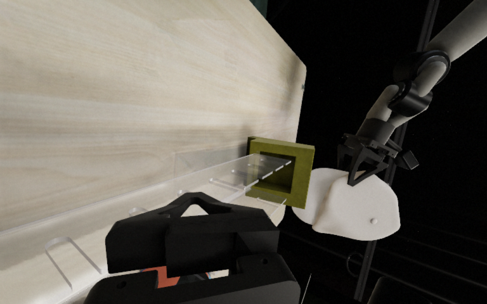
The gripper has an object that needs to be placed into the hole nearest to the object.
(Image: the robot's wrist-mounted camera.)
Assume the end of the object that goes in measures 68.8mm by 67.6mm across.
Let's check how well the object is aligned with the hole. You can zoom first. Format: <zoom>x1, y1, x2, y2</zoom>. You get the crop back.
<zoom>180, 110, 350, 280</zoom>
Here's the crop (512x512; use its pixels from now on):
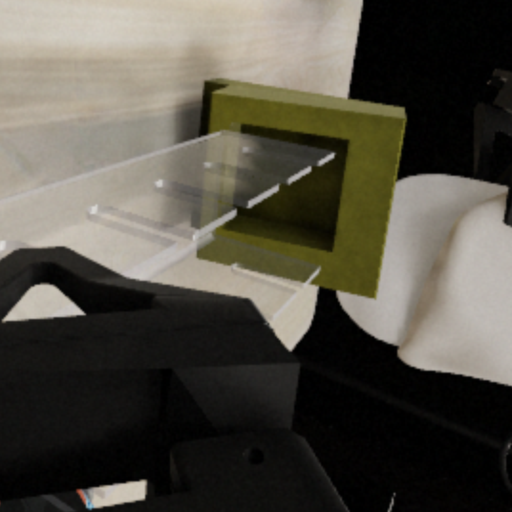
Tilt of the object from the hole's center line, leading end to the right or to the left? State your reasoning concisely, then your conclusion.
Leading end at (268, 197)
50 mm back along its center line: (226, 222)
If it were straight, that would be at (248, 227)
The difference has a component of 22.1 px to the left
At about 2.01 px/mm, that's 22.1 / 2.01 = 11.0 mm
Its rear end leans asin(11.0 / 50) = 13° that way, so its leading end points to the right
Final answer: Right
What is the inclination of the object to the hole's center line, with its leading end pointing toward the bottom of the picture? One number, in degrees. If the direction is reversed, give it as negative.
1
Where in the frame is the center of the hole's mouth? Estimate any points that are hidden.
(280, 186)
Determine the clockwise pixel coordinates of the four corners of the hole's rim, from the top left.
(230, 121), (349, 139), (332, 252), (219, 228)
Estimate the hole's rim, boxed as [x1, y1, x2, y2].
[219, 121, 349, 252]
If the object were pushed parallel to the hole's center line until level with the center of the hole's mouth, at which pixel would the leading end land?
(276, 186)
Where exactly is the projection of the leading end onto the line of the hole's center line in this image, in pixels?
(273, 197)
